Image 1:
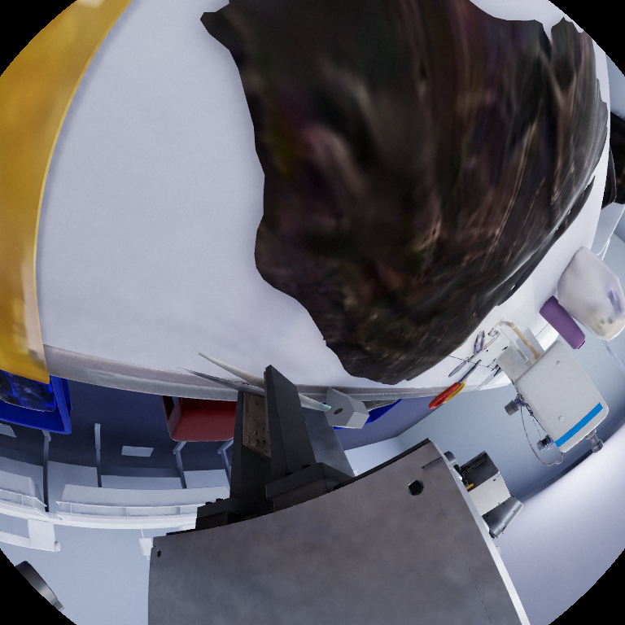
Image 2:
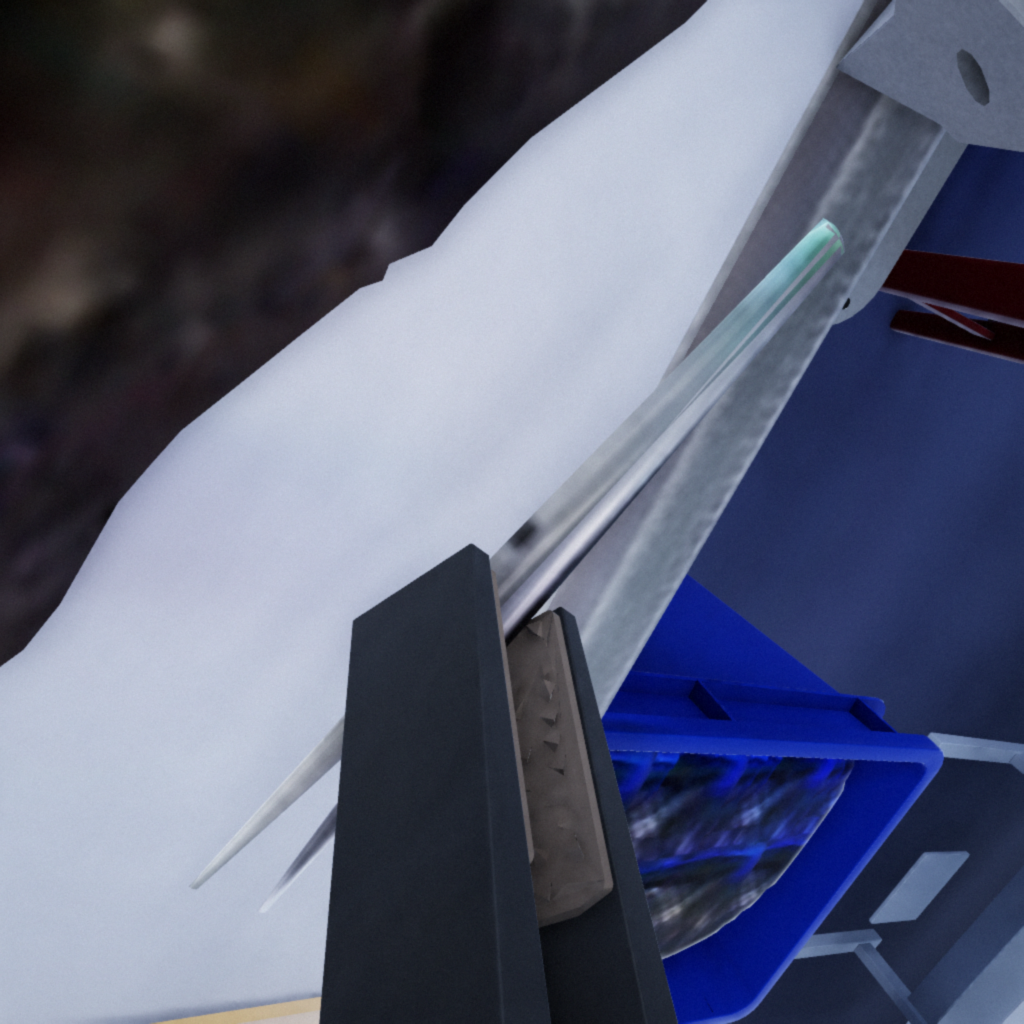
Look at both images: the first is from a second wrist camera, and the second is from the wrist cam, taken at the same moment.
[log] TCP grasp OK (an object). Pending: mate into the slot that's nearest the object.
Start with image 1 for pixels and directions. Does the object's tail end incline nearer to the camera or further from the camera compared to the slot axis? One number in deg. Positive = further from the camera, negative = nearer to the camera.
-2
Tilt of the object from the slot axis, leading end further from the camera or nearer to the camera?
Further
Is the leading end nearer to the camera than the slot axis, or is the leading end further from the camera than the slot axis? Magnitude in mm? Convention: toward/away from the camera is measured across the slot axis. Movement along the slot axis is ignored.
Nearer, 4.8 mm
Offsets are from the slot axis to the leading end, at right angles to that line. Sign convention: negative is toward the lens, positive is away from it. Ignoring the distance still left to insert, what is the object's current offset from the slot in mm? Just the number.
-4.8
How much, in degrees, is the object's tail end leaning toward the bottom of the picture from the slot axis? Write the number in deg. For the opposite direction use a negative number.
-1
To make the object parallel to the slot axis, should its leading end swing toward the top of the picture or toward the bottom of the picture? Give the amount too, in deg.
Up, 1°
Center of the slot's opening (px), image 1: (338, 411)
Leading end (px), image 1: (327, 409)
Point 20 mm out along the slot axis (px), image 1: (329, 408)
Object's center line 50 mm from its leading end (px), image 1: (297, 400)
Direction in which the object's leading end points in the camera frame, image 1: [0.48, 0.43, 0.77]
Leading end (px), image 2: (837, 232)
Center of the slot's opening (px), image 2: (973, 78)
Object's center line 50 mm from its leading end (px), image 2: (613, 477)
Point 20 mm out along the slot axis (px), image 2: (879, 184)
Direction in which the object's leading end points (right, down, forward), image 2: [0.66, -0.74, -0.11]
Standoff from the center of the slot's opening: 31.0 mm
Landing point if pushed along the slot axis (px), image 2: (987, 62)
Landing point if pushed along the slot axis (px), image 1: (342, 412)
